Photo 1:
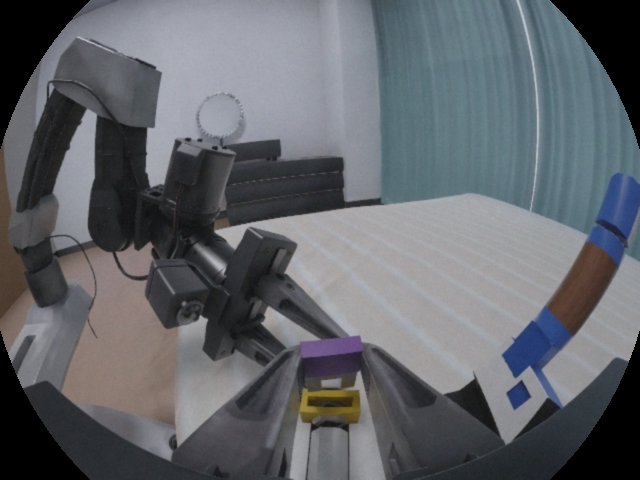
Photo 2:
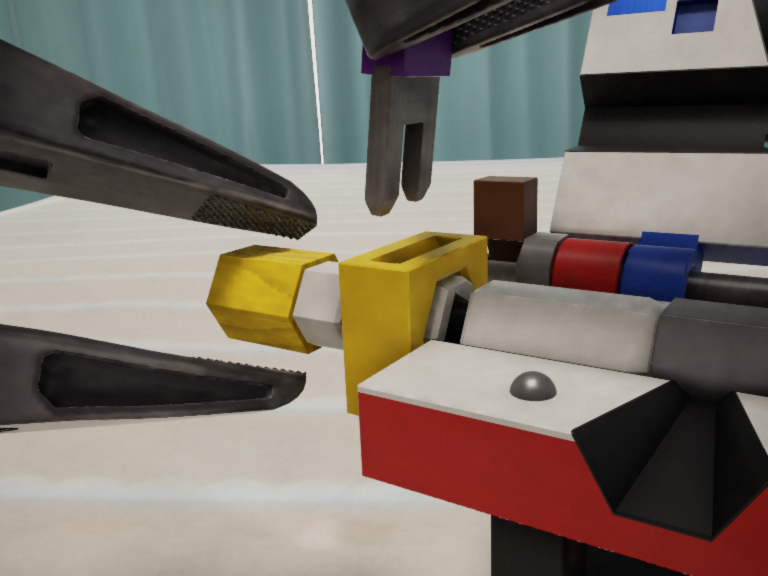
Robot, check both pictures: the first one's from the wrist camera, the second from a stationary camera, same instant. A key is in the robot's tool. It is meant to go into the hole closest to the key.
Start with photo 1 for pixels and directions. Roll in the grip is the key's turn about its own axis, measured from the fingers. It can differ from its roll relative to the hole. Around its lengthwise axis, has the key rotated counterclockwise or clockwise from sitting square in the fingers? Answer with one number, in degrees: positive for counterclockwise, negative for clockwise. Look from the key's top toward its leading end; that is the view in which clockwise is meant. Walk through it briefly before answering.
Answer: Across its leading end, its midline runs from (309,390) to (351,385)
Square in the fingers, that would run from (309,388) to (352,387)
So it's rolled about 6° counterclockwise
Final answer: 6
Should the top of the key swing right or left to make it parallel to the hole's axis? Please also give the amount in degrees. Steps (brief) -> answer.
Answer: Leading end at (330,388)
30 mm back along its center line: (331,362)
If it were straight, that would be at (330,355)
The difference has a component of 0.7 px right
At about 2.34 px/mm, that's 0.7 / 2.34 = 0.3 mm
Its top leans asin(0.3 / 30) = 1° that way, so its leading end points left
Final answer: left, 1°
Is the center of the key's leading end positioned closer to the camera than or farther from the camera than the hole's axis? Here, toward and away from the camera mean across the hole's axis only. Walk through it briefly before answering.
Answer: Photo 1: leading end at (330,388), hole at (330,401)
Photo 2: leading end at (398,206), hole at (418,248)
Let g be the gap along the axis, d the offset away from photo 1's camera, and s the offset to the right in photo 1
s ≈ 0.3 mm
In photo 1 it looks 7.4 mm out along the axis: 0.44 g + 0.9 d = 7.4
In photo 2 it looks 8.2 mm out along the axis: 0.98 g + 0.1 d + 0.19 s = 8.2
Solving: g = 7.9 mm, d = 4.4 mm
Final answer: farther
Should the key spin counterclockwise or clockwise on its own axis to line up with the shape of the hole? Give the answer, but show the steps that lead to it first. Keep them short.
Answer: Across its leading end, its midline runs from (309,390) to (351,385)
Matched to the hole, that would run from (309,387) to (352,388)
So it's rolled about 9° counterclockwise
Final answer: clockwise
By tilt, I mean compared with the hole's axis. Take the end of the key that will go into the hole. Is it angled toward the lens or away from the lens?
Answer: Away from the lens
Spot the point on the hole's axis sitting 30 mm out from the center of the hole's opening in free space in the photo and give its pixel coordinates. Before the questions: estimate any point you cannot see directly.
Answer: (330,373)
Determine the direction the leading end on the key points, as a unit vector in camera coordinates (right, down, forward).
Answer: [0.03, 0.87, 0.50]
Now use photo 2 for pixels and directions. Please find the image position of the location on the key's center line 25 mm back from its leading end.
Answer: (408,73)
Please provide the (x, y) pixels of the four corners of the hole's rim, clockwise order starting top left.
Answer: (369,260), (435,235), (462,237), (399,263)
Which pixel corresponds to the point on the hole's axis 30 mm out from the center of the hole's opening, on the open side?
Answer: (414,88)
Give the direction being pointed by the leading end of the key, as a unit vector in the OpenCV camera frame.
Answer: [-0.06, 0.95, 0.31]
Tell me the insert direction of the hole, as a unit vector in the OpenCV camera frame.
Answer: [0.04, 0.96, 0.26]
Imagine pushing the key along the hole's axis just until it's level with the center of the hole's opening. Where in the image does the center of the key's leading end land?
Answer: (400,246)
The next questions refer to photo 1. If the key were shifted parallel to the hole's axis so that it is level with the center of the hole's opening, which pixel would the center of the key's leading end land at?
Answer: (330,395)
